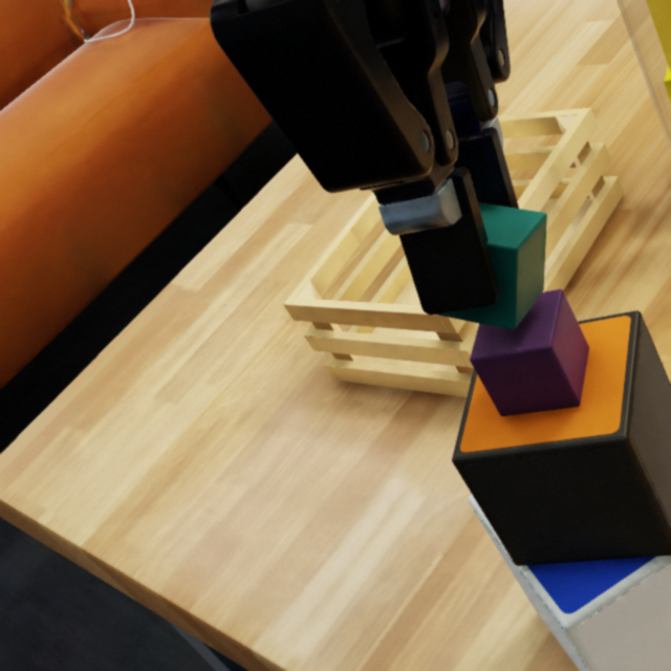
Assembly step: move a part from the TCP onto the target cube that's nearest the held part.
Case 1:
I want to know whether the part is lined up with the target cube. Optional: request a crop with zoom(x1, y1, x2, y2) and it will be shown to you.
zoom(360, 120, 630, 390)
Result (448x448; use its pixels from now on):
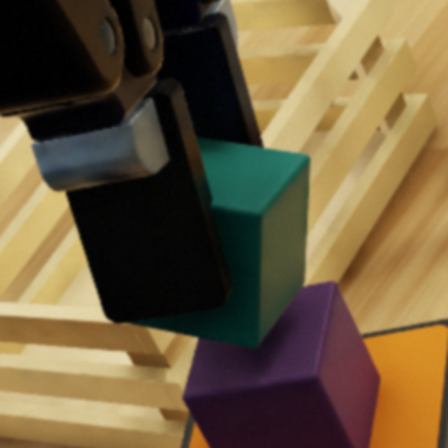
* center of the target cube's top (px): (258, 337)
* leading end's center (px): (212, 304)
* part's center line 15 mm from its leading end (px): (213, 226)
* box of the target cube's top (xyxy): [178, 277, 337, 398]
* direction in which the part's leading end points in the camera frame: [0.06, 0.86, 0.50]
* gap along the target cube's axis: 0.0105 m
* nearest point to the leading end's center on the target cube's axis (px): (236, 293)
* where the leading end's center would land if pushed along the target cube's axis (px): (234, 347)

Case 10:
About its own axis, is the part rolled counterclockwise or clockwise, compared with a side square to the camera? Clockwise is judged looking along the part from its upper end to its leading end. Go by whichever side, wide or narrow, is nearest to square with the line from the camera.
clockwise

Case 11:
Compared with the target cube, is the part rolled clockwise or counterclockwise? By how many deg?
8° clockwise

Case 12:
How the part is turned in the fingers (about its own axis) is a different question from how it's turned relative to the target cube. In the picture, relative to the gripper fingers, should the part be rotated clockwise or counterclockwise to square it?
It should be rotated counterclockwise.

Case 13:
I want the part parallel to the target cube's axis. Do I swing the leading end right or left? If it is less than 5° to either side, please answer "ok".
right

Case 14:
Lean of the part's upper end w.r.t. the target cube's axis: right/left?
right

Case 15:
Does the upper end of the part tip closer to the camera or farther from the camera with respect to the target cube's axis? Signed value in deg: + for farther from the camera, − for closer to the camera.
4
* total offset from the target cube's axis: 0.0044 m
